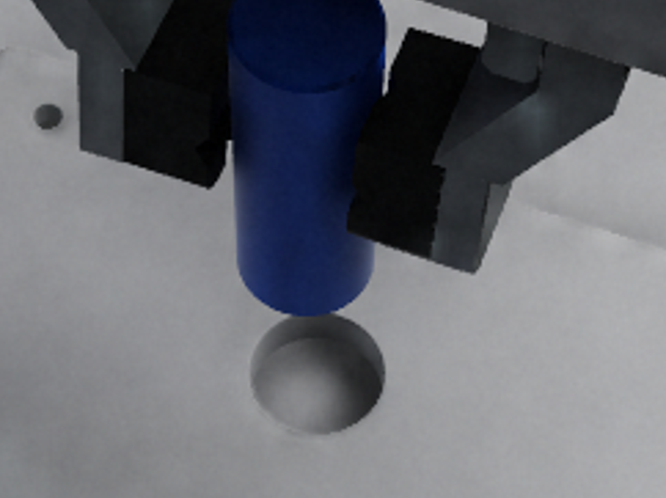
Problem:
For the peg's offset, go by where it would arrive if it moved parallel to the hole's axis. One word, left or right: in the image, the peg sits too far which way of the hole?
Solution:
left
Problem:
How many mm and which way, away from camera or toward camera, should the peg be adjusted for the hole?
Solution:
1.3 mm away from the camera.
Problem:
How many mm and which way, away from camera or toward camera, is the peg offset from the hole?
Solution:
1.3 mm toward the camera.
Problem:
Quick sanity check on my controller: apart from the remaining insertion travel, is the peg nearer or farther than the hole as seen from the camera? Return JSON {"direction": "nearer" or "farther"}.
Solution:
{"direction": "nearer"}
